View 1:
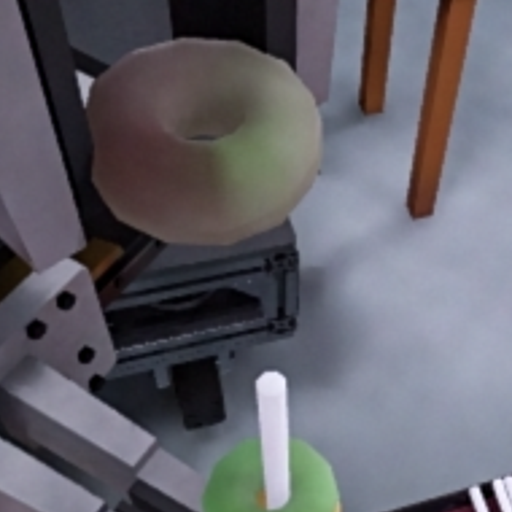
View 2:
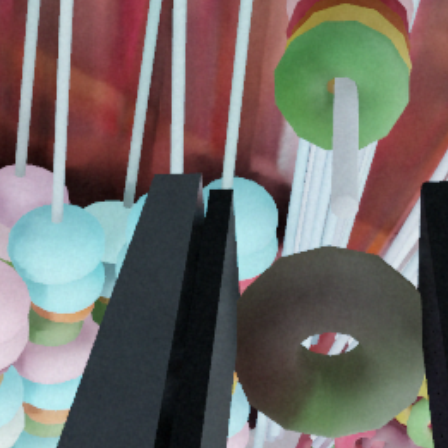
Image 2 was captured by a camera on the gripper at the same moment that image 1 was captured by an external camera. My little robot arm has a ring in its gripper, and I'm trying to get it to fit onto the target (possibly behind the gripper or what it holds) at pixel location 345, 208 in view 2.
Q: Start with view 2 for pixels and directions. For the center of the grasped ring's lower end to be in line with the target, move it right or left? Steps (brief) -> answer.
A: Leading end at (330, 318), target at (345, 208)
Gap along the axis ≈ 29.1 mm
Pushed straight on, it lands at (330, 168)
Its miss has a component of 14.4 px left
Scale that way ≈ 8.99 px/mm
Offset = 14.4 / 8.99 = 1.6 mm
So: right

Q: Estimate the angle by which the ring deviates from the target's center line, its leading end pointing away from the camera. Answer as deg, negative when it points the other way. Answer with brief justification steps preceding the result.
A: Leading end at (330, 318)
10 mm back along its center line: (330, 387)
If it were straight, that would be at (329, 387)
The difference has a component of 0.4 px farther from the camera
At about 9.4 px/mm, that's 0.4 / 9.4 = 0.0 mm
Its tail end leans asin(0.0 / 10) = 0° that way
So: 0

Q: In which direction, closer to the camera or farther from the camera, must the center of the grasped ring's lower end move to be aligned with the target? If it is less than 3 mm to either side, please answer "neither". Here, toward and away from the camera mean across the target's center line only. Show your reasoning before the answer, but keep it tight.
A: View 2: leading end at (330, 318), target at (345, 208)
View 1: leading end at (207, 173), target at (271, 382)
Let g be the gap along the axis, d the offset away from view 2's camera, and s the offset to the right in view 2
s ≈ -1.6 mm
In view 2 it looks 10.0 mm out along the axis: 0.49 g + 0.87 d + 0.01 s = 10.0
In view 1 it looks 17.0 mm out along the axis: 0.5 g - 0.65 d + 0.57 s = 17.0
Solving: g = 29.3 mm, d = -5.0 mm
So: farther
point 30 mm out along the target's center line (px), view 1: (265, 191)
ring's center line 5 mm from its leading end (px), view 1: (203, 127)
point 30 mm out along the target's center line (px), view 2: (347, 369)
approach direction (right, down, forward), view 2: [0.08, -0.58, 0.81]
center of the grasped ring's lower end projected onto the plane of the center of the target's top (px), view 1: (228, 362)

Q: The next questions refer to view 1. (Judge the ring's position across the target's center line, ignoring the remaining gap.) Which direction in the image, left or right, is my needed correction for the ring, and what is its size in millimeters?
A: Right, 4.4 mm
